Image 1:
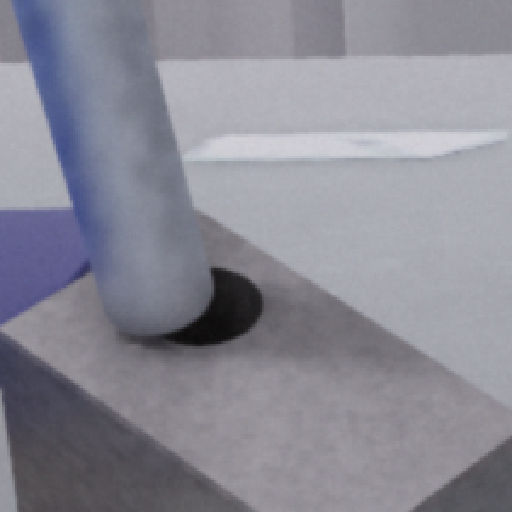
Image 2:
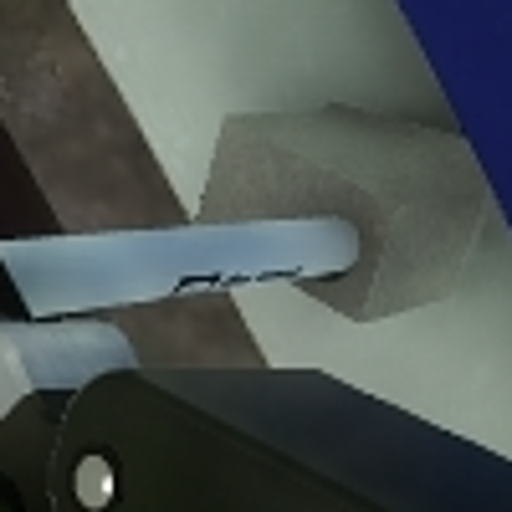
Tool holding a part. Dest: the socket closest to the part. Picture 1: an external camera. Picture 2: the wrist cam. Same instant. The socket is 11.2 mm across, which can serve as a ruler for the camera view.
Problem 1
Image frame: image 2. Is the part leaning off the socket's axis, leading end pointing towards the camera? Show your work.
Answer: Leading end at (337, 243)
50 mm back along its center line: (189, 260)
If it were straight, that would be at (158, 280)
The difference has a component of 32.9 px towards the camera
At about 4.68 px/mm, that's 32.9 / 4.68 = 7.0 mm
Its rear end leans asin(7.0 / 50) = 8° that way, so its leading end points away from the camera
Answer: no
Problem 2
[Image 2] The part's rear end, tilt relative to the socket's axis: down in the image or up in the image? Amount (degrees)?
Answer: 2° up
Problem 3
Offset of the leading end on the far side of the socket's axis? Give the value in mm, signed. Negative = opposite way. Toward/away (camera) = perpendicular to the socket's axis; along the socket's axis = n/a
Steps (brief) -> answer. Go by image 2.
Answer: Image 2: leading end at (337, 243), socket at (327, 253)
Image 1: leading end at (160, 302), socket at (202, 306)
Let g be the gap along the axis, d the offset away from image 2's camera, and s the offset downward in image 2
s ≈ -1.5 mm
In image 2 it looks -2.2 mm out along the axis: 0.58 g + 0.81 d = -2.2
In image 1 it looks 0.6 mm out along the axis: 0.76 g - 0.17 d + 0.62 s = 0.6
Solving: g = 1.2 mm, d = -3.6 mm
Answer: -3.6
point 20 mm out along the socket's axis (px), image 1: (190, 131)
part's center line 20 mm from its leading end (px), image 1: (112, 131)
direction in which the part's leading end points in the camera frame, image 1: [0.11, 0.74, 0.66]
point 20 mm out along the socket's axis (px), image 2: (263, 267)
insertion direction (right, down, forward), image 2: [0.75, -0.16, 0.64]
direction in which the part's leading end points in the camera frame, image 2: [0.66, -0.10, 0.74]
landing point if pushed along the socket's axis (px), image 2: (340, 243)
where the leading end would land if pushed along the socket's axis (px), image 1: (161, 312)
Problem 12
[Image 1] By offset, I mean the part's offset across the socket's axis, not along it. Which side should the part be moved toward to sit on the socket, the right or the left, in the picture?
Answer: right
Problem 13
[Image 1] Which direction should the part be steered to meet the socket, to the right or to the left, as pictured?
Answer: It should be steered to the right.
